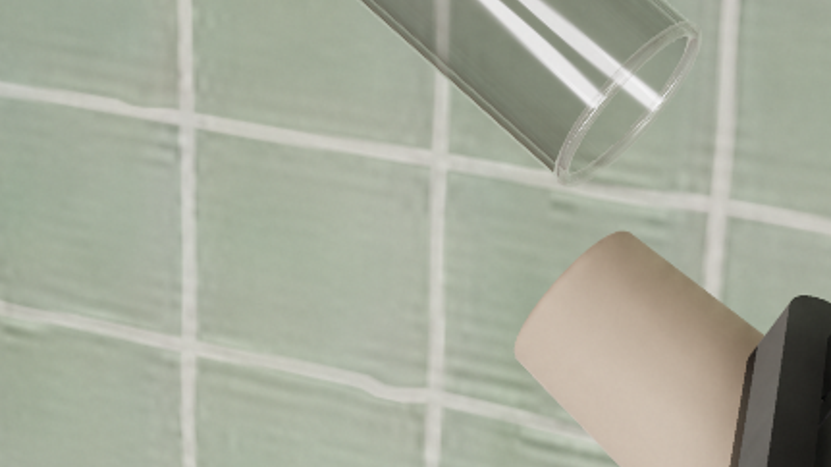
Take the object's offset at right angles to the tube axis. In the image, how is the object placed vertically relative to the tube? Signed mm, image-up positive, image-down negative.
-16.6 mm
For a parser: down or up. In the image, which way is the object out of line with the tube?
down
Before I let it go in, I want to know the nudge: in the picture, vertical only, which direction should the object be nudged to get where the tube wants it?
Up
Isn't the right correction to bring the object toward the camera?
No
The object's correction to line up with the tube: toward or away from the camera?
Away
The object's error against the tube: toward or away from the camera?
Toward
